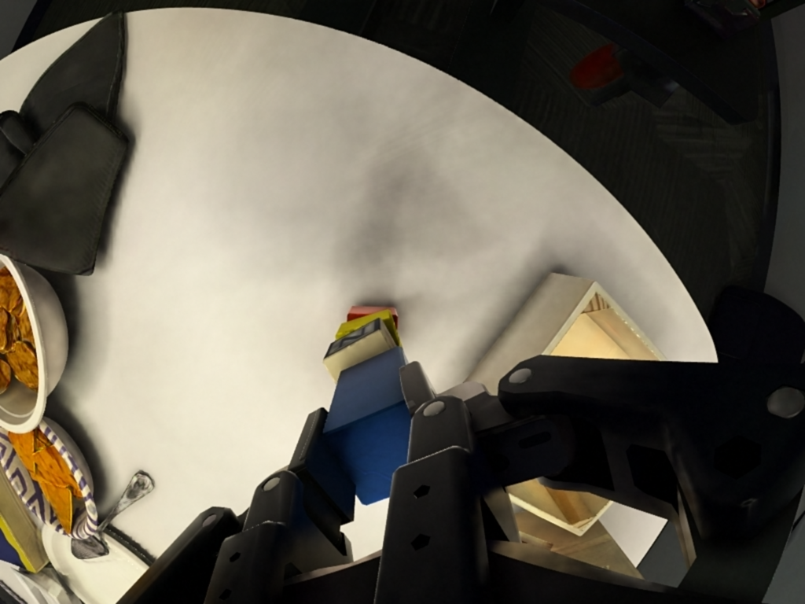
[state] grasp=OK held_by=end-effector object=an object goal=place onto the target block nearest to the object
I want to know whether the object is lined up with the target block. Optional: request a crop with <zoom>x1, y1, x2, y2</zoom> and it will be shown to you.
<zoom>230, 300, 450, 520</zoom>
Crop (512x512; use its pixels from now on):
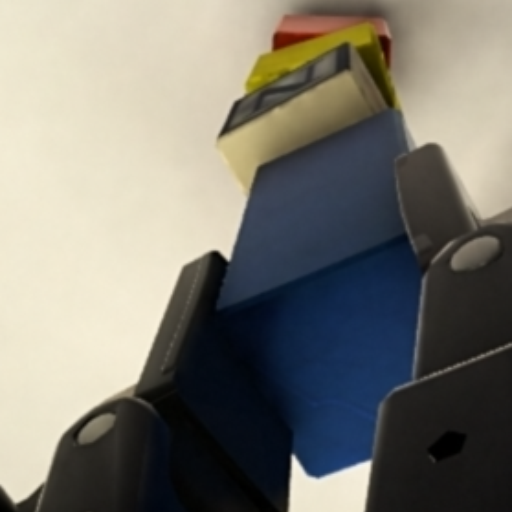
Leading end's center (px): (356, 203)
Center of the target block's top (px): (319, 172)
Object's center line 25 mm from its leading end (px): (359, 259)
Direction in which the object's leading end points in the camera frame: [-0.06, -0.14, 0.99]
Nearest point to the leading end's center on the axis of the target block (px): (319, 174)
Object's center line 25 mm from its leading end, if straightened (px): (359, 259)
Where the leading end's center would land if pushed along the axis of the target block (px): (356, 201)
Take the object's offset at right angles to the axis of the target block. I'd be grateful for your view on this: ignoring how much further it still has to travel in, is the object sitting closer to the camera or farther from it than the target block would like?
farther
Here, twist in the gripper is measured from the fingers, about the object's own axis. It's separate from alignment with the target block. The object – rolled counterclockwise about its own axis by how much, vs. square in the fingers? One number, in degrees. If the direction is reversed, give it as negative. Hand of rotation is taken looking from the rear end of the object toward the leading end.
-4
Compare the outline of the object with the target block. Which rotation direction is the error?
Clockwise
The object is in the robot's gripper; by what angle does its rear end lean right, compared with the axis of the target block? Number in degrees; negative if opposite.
0
